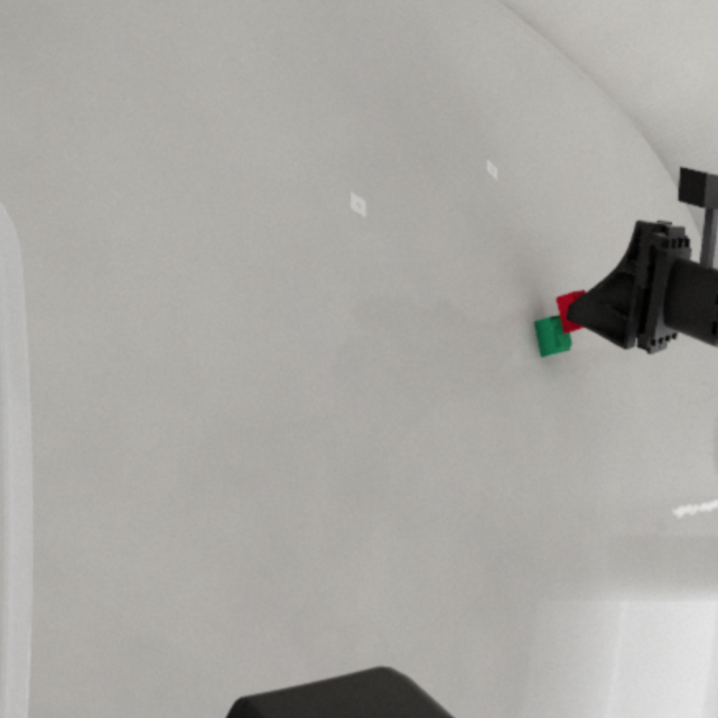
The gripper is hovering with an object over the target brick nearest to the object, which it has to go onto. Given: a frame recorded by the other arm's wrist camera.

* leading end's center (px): (566, 314)
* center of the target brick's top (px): (564, 332)
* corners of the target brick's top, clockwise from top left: (555, 318), (566, 316), (573, 346), (561, 349)
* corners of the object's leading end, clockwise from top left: (555, 297), (569, 295), (577, 330), (564, 333)
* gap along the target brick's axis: 2 mm
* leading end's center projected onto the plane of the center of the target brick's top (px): (565, 314)
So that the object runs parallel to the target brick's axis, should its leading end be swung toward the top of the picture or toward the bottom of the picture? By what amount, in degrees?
up, 1 degree
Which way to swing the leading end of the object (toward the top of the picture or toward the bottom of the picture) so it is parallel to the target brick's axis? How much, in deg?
up, 1 degree
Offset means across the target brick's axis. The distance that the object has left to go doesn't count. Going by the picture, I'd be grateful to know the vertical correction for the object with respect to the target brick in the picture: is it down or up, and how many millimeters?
Down, 14 mm
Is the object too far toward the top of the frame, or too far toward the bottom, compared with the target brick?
Too far toward the top
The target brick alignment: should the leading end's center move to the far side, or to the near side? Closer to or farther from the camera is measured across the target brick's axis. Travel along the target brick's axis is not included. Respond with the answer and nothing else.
near side
